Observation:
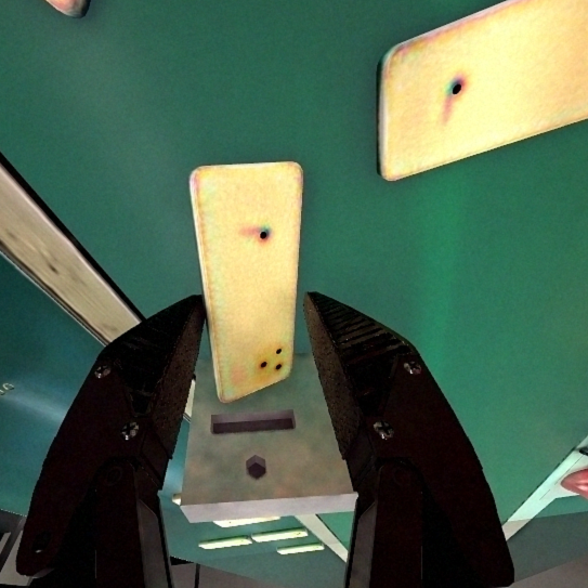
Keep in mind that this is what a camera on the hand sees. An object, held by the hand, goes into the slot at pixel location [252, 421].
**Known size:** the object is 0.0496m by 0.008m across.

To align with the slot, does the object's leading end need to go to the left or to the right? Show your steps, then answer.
Leading end at (255, 386), slot at (252, 421)
Gap along the axis ≈ 23.6 mm
Pushed straight in, it lands at (256, 407)
Its miss has a component of 3.8 px to the right
Scale that way ≈ 1.51 px/mm
Offset = 3.8 / 1.51 = 2.5 mm
Final answer: Left
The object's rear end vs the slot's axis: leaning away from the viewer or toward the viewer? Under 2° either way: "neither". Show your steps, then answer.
If it were straight, the object would be seen about 34° from end-on
It's seen about 43° from end-on
Its rear end leans 43 - 34 = 9° away from the viewer, so its leading end points toward the viewer
Final answer: Away
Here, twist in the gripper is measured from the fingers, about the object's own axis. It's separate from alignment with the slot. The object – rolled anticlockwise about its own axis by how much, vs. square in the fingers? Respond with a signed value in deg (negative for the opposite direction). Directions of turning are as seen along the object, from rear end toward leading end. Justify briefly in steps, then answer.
Across its leading end, its midline runs from (221, 400) to (286, 373)
Square in the fingers, that would run from (219, 386) to (292, 386)
So it's rolled about 28° anticlockwise
Final answer: +28
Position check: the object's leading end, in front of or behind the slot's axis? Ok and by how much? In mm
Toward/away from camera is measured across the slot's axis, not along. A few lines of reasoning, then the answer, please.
Leading end at (255, 386), slot at (252, 421)
Gap along the axis ≈ 23.6 mm
Pushed straight in, it lands at (256, 407)
Its miss has a component of 14.5 px away from the viewer
Scale that way ≈ 1.45 px/mm
Offset = 14.5 / 1.45 = 10.0 mm
Final answer: 10.0 mm behind
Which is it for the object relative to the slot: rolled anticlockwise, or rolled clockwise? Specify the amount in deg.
24° anticlockwise
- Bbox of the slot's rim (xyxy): [210, 409, 296, 434]
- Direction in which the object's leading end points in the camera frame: [0.04, 0.88, 0.48]
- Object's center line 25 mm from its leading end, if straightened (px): (255, 360)
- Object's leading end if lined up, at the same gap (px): (252, 401)
